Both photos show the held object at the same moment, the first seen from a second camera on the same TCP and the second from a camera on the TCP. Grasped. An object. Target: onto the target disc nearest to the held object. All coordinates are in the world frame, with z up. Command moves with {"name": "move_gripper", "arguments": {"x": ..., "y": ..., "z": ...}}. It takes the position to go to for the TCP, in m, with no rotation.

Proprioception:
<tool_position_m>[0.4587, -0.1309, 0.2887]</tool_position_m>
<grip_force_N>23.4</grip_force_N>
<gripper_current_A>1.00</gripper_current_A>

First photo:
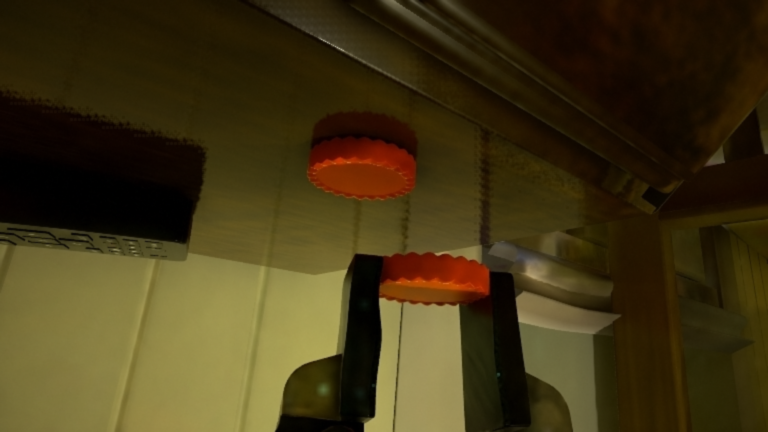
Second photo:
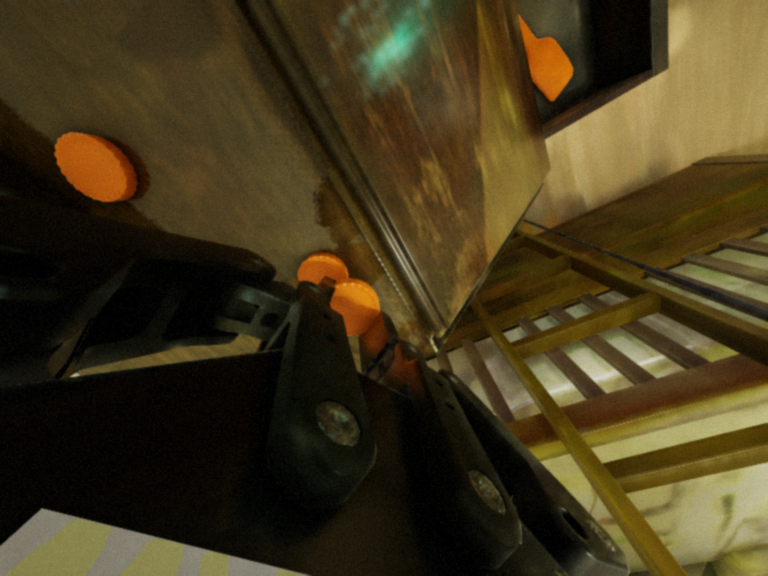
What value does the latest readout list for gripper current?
1.00 A
